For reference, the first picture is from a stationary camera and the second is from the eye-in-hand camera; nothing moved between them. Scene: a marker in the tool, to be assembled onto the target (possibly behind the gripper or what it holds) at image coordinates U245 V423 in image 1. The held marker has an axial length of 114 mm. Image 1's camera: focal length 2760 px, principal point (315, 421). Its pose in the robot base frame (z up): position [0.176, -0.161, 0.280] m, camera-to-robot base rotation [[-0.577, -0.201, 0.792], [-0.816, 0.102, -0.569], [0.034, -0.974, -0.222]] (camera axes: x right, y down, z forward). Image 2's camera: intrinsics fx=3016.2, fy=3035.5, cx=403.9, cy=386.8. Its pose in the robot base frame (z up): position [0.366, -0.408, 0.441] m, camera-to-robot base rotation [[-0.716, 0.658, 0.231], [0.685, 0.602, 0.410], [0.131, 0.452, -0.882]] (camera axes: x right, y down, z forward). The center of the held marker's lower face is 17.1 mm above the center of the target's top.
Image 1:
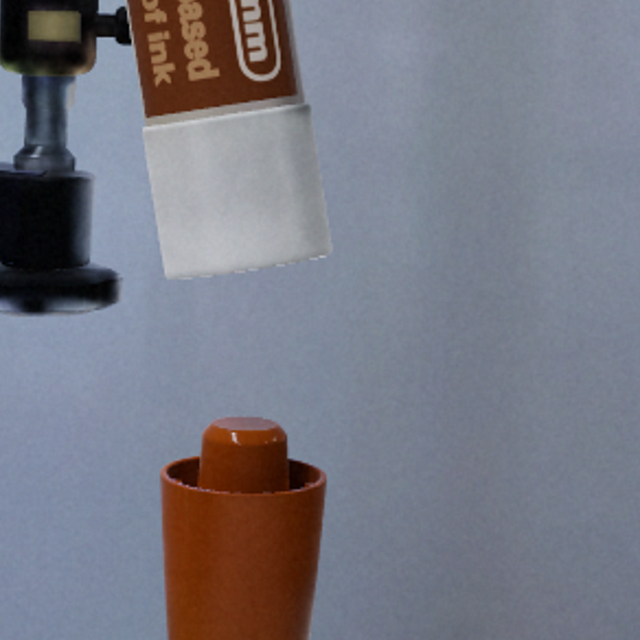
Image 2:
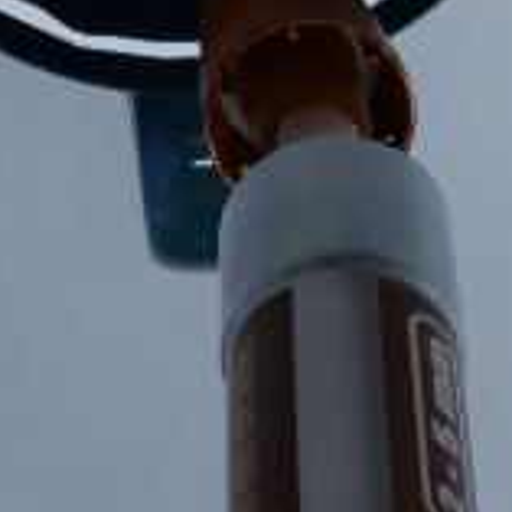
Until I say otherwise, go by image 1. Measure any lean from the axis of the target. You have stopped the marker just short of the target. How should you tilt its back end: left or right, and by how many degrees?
Right, 10°
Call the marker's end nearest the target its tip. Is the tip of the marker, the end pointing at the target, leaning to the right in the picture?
Yes
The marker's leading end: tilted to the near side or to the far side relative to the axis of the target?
near side
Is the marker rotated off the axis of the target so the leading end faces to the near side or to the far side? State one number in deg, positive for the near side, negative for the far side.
6
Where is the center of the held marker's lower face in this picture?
(249, 266)
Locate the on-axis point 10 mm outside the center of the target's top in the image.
(247, 332)
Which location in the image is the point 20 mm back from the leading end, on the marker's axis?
(220, 79)
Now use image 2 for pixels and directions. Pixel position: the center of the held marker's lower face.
(336, 232)
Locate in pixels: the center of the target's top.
(317, 145)
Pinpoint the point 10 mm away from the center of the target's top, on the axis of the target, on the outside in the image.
(330, 194)
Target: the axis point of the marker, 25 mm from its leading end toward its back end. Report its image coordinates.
(347, 440)
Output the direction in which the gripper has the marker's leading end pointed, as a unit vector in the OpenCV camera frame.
[-0.05, -0.62, 0.78]
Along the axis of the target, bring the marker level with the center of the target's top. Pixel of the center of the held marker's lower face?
(313, 146)
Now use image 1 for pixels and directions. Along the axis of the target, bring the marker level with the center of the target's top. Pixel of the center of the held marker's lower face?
(244, 422)
